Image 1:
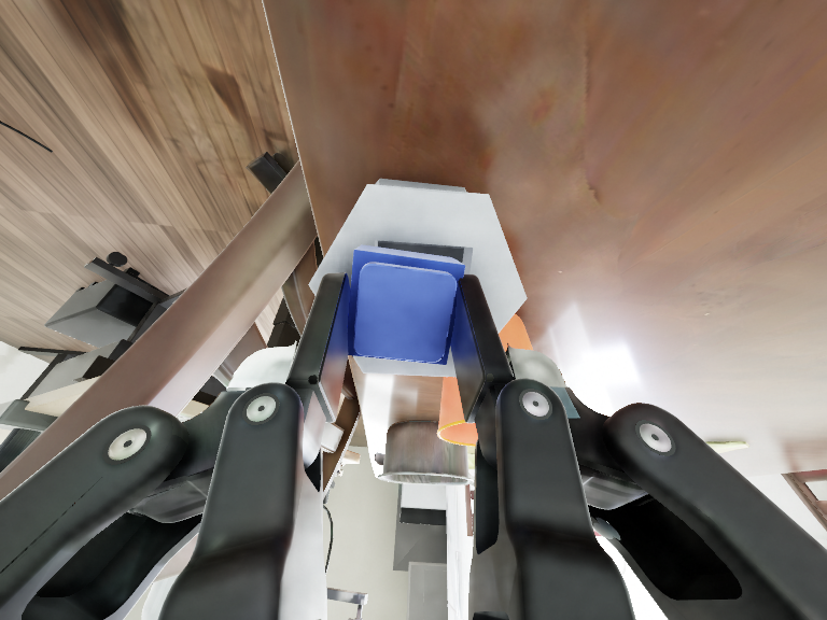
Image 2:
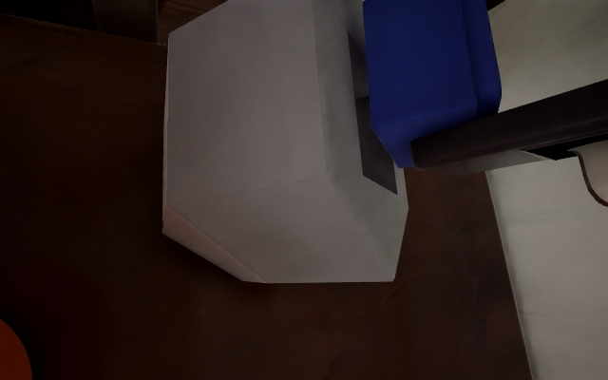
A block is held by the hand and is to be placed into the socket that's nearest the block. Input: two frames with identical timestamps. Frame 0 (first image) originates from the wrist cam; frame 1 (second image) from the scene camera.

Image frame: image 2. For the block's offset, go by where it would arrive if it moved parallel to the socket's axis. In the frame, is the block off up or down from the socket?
up
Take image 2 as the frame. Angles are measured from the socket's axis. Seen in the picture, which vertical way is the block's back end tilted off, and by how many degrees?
Down, 2.1°
